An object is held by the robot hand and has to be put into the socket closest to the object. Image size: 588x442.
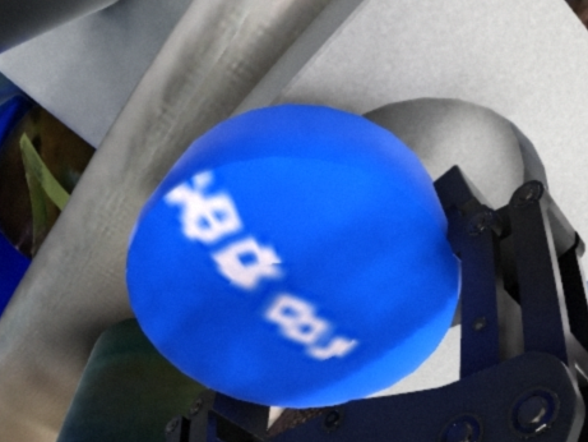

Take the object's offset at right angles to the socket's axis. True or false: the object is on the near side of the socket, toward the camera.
True
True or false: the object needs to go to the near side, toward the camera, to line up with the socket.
False
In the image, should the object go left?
No
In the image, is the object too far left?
Yes
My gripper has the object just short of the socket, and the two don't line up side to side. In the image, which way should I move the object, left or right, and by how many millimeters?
Right, 30.8 mm
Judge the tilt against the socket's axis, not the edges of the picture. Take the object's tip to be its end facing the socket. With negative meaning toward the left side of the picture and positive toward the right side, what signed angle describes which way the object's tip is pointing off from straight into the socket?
+4°
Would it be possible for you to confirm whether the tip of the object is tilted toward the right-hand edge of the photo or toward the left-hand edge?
It is tilted toward the right-hand edge.
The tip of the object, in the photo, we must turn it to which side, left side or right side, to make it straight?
left
